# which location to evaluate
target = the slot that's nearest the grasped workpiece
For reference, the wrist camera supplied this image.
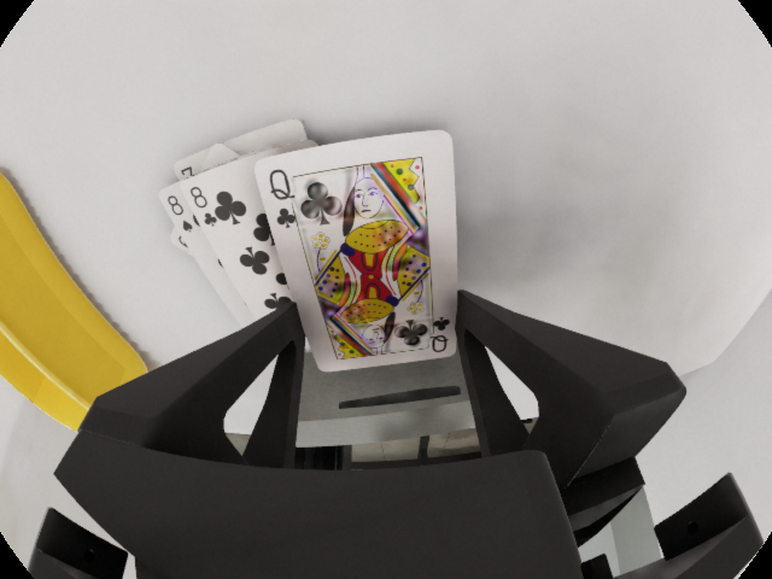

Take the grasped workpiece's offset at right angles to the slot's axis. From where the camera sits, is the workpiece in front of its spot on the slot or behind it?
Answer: in front
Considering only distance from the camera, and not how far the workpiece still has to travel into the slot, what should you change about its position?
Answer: Move it farther from the camera
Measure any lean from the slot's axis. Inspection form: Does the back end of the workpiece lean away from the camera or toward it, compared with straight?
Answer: The back end leans 8.7° away from the camera.
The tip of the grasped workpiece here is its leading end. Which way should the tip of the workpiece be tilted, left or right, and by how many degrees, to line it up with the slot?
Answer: Right, 4.1 degrees
